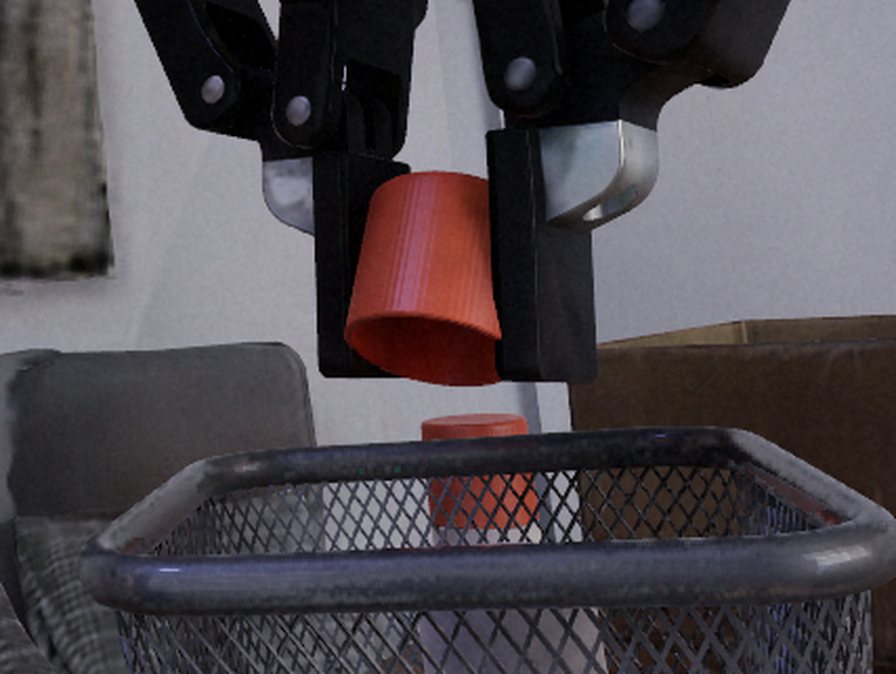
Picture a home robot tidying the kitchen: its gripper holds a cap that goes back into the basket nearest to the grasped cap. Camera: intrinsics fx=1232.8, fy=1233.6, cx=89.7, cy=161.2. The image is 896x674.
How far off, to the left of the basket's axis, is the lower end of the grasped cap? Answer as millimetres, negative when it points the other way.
0.7
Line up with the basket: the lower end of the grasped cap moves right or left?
right
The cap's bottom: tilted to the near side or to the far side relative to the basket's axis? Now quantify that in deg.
27 degrees to the near side
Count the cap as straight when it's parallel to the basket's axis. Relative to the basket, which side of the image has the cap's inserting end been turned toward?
Left
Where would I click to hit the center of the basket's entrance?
(450, 485)
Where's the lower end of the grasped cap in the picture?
(430, 351)
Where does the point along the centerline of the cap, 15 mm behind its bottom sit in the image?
(443, 266)
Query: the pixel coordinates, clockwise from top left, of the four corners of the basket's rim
(83, 556), (215, 457), (714, 433), (884, 536)
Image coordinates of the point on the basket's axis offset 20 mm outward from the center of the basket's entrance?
(435, 353)
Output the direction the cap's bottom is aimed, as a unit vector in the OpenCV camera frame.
[-0.27, 0.84, -0.47]
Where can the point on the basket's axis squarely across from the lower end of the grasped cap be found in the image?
(435, 351)
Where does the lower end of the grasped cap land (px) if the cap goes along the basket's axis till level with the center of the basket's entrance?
(446, 484)
